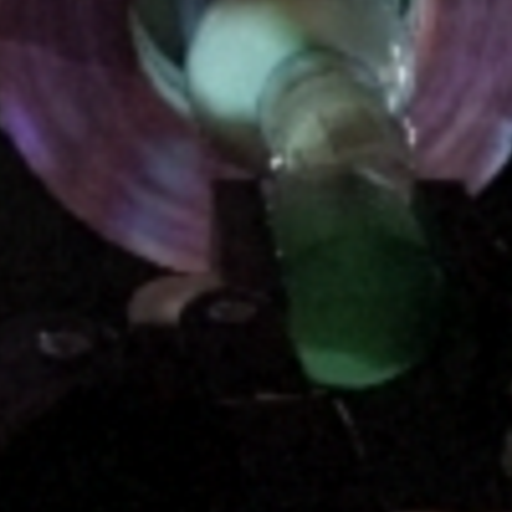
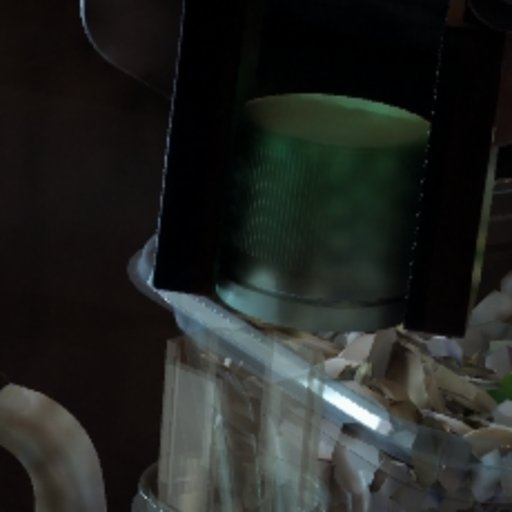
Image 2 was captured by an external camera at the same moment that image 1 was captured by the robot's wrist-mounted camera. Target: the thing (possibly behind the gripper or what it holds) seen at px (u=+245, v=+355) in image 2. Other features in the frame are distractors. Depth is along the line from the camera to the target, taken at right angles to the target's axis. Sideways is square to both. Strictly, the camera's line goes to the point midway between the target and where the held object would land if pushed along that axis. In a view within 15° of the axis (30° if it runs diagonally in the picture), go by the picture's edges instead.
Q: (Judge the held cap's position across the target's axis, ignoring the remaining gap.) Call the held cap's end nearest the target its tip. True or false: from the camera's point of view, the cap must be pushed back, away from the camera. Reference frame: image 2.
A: False
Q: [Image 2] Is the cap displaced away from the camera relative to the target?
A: Yes
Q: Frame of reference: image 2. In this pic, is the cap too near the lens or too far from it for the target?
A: Too far
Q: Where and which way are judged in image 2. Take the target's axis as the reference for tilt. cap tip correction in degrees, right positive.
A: 1.5
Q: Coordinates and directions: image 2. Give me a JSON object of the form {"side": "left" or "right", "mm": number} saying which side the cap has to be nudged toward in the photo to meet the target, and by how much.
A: {"side": "left", "mm": 8}
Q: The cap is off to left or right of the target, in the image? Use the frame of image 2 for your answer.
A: Right
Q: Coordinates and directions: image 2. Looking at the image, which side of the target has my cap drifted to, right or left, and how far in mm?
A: Right, 8 mm
